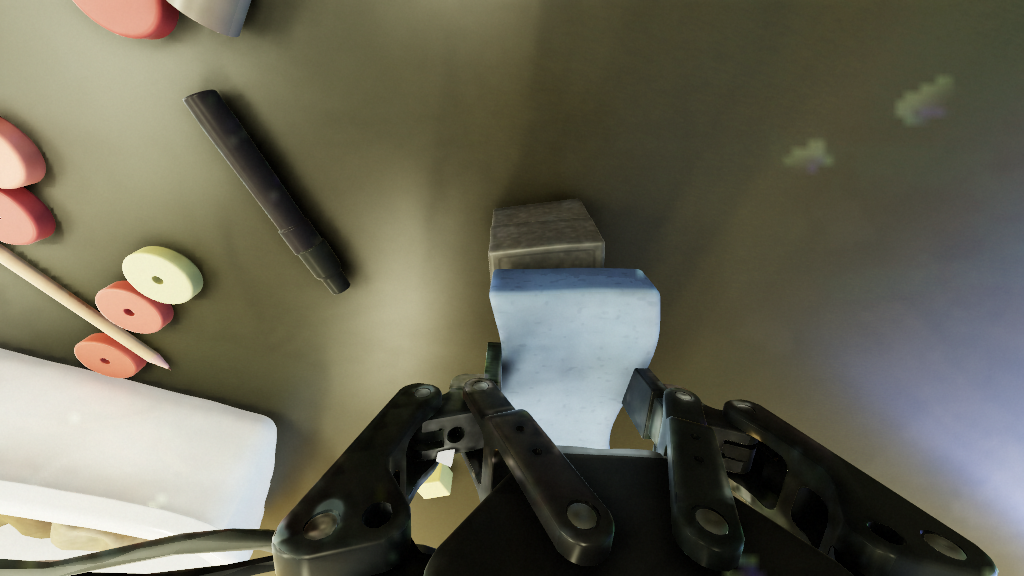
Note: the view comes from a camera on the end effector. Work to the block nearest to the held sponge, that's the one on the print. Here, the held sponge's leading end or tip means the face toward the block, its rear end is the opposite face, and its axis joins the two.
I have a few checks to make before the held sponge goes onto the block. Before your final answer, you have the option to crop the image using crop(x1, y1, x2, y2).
crop(370, 140, 750, 520)
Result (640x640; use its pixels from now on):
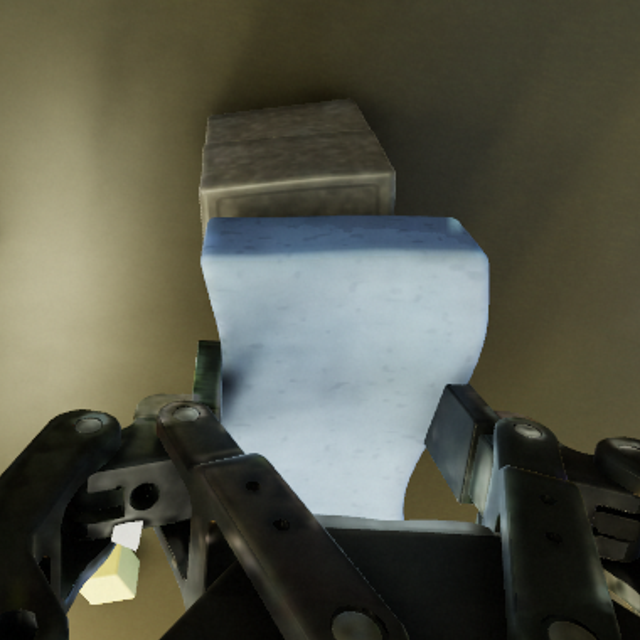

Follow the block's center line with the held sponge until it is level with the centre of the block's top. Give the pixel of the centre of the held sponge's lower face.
(312, 358)

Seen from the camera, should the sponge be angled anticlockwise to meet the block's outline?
Yes

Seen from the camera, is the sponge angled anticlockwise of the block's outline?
No

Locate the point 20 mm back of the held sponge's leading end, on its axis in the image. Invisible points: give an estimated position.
(323, 428)

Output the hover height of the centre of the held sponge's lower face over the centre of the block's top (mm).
7 mm

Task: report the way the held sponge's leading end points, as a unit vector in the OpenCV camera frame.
[-0.01, -0.51, 0.86]

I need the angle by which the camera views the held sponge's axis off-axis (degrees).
44°

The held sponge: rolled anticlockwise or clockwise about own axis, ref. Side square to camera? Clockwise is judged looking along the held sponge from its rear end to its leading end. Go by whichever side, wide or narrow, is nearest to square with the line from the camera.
Clockwise

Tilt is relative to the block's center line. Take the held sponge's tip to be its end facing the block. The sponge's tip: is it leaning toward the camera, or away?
away

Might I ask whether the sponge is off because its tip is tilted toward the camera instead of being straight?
No

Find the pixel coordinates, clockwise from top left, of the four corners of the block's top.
(194, 186), (399, 168), (377, 478), (240, 487)

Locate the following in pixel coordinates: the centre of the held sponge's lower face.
(314, 375)

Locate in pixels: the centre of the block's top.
(303, 360)
